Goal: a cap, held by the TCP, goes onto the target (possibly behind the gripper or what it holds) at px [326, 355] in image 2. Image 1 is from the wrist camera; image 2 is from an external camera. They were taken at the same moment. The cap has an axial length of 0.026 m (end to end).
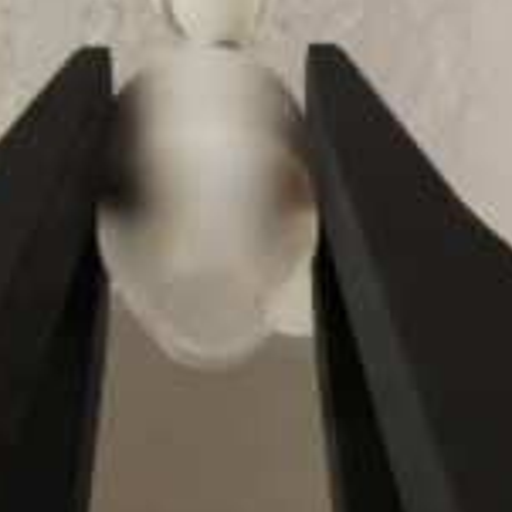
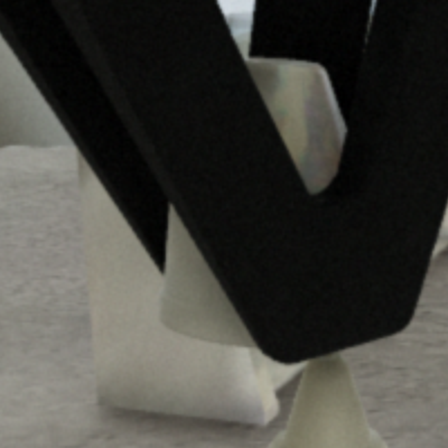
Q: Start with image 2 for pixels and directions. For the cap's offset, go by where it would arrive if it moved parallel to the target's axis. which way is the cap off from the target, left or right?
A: left
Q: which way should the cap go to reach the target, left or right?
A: right
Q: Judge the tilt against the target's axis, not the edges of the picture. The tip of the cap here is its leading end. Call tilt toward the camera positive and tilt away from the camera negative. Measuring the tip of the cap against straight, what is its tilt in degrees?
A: +5°
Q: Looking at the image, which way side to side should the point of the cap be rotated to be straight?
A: Right
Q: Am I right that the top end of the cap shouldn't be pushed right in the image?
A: Yes
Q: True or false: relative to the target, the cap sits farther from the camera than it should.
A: False
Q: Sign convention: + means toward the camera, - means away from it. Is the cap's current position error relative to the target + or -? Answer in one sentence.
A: The error is +.
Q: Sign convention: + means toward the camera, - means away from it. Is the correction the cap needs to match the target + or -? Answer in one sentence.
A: The correction is -.
